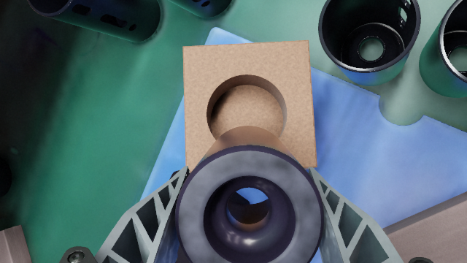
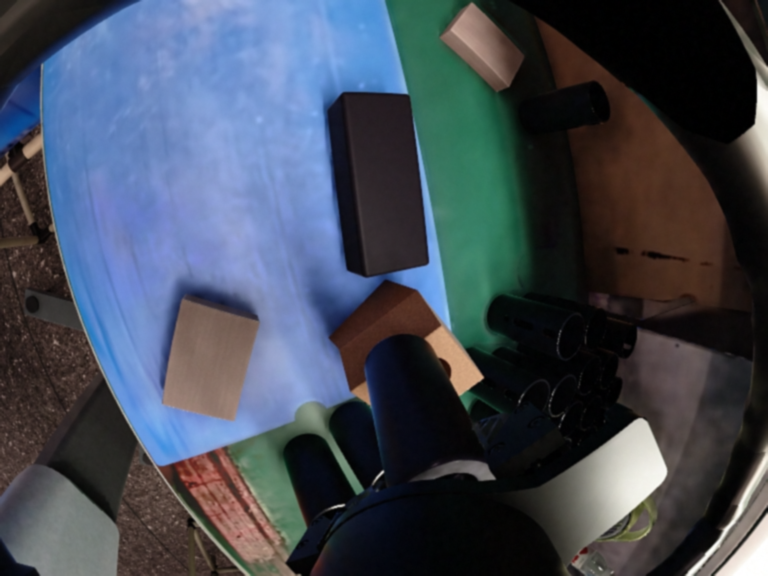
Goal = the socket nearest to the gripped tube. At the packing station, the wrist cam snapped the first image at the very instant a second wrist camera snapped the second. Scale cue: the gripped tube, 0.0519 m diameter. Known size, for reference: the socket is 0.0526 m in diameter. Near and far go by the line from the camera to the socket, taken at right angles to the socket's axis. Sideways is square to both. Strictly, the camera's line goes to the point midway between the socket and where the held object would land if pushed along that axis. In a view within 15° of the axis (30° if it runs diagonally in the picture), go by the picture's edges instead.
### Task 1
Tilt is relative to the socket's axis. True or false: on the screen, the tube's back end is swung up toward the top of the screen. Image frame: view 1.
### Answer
False
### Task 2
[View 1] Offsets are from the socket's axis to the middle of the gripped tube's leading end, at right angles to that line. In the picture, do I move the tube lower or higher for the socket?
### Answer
Move it higher in the picture.
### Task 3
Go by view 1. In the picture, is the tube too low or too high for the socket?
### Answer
It's too low in the picture.
